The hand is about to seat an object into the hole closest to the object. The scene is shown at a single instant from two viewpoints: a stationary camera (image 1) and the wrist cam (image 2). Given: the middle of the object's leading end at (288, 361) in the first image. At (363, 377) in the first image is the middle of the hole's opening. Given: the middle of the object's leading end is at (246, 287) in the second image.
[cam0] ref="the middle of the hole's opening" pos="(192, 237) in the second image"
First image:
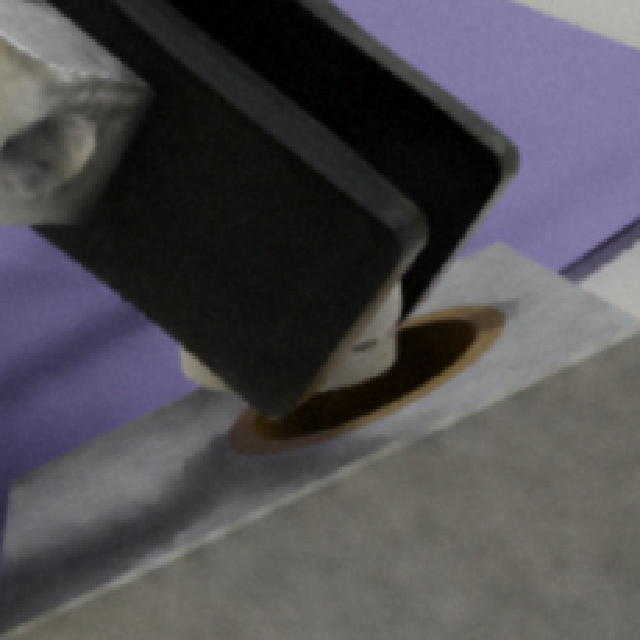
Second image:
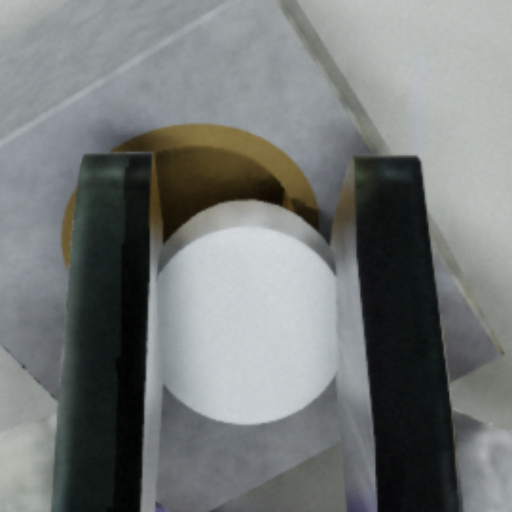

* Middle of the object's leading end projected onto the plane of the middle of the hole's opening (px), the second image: (240, 259)
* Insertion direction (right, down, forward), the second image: [-0.13, -0.47, 0.87]

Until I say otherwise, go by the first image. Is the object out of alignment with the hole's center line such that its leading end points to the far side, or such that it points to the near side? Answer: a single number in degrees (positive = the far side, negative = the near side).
4

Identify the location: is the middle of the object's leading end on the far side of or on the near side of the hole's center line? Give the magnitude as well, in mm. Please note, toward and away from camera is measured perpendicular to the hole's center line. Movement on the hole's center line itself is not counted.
3.2 mm to the near side
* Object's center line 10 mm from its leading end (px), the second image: (246, 316)
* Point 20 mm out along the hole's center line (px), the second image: (209, 351)
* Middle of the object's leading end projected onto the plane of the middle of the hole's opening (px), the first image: (312, 411)
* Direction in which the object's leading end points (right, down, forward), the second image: [-0.01, -0.13, 0.99]

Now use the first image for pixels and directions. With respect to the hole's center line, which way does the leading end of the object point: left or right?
Left
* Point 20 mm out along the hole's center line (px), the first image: (278, 191)
